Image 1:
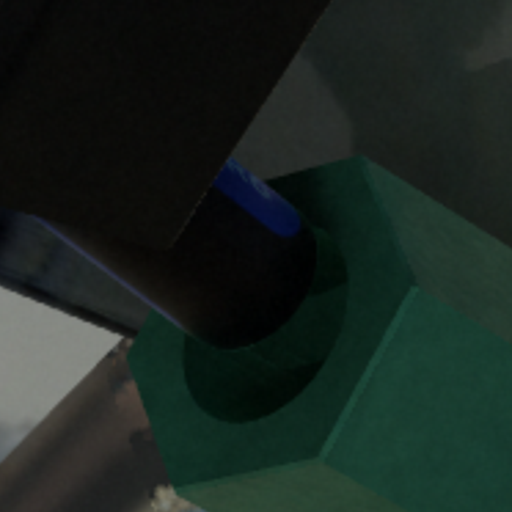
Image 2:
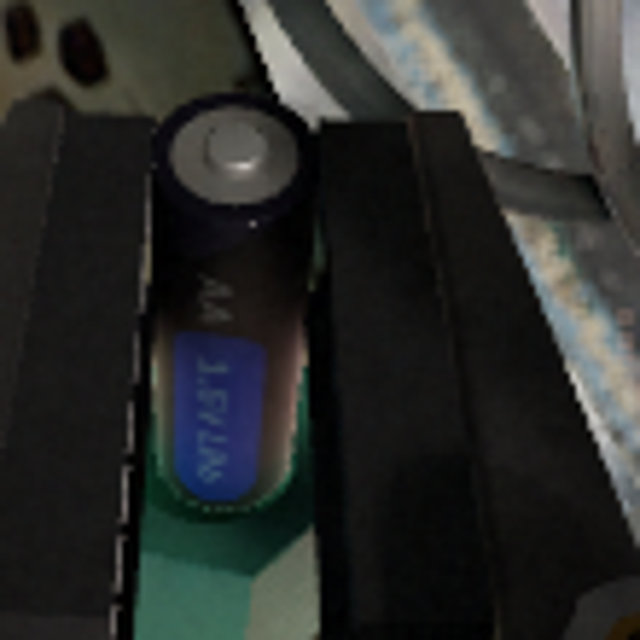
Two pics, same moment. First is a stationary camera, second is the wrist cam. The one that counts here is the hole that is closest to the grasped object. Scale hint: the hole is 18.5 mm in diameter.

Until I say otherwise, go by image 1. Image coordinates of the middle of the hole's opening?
(264, 321)
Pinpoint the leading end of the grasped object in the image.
(254, 280)
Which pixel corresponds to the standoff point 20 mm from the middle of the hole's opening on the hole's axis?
(105, 228)
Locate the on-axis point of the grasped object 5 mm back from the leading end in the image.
(219, 253)
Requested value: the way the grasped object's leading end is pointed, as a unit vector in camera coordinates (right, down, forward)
[0.65, 0.48, 0.59]
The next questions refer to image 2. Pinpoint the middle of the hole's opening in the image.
(208, 450)
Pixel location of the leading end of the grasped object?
(223, 455)
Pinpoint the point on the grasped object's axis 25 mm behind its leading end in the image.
(228, 323)
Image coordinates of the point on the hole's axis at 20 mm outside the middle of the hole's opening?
(216, 333)
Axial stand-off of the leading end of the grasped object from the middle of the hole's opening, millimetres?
2.5 mm
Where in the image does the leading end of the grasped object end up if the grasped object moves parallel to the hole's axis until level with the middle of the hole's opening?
(222, 468)
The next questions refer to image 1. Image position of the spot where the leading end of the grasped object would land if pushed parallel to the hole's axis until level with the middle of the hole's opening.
(274, 292)
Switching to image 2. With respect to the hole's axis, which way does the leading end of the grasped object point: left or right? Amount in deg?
1° right
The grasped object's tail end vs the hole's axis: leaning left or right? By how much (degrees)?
1° left
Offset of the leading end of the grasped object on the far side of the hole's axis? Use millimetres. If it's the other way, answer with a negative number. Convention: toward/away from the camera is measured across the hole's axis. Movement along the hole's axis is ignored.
-2.2
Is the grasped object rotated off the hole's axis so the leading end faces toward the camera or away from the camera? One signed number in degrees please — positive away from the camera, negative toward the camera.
+6
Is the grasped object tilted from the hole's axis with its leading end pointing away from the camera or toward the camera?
Away
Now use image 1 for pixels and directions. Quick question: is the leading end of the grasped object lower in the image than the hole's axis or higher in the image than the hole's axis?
Higher
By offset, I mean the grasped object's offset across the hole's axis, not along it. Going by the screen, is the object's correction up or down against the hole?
The correction is down on the screen.
